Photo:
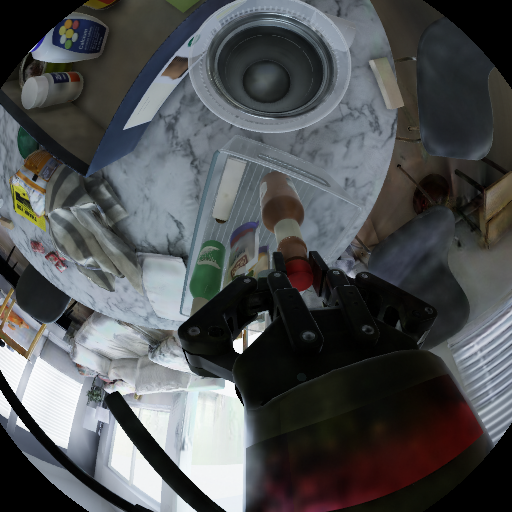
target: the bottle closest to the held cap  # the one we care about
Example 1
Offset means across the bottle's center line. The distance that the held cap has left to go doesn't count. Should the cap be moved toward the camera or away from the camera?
toward the camera

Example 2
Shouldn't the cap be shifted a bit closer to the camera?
Yes

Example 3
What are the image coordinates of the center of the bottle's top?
(295, 266)

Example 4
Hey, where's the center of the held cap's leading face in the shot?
(295, 271)

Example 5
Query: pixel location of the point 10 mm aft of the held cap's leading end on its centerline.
(297, 280)

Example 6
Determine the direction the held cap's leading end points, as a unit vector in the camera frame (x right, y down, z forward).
[0.00, -0.65, 0.76]

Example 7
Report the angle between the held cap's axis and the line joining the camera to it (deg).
46

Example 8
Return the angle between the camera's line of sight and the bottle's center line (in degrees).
44

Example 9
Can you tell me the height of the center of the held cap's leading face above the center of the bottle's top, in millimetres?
2.9

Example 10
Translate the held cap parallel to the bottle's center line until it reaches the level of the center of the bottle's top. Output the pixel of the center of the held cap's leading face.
(295, 268)

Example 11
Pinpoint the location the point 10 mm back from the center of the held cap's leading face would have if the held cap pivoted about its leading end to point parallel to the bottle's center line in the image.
(297, 280)
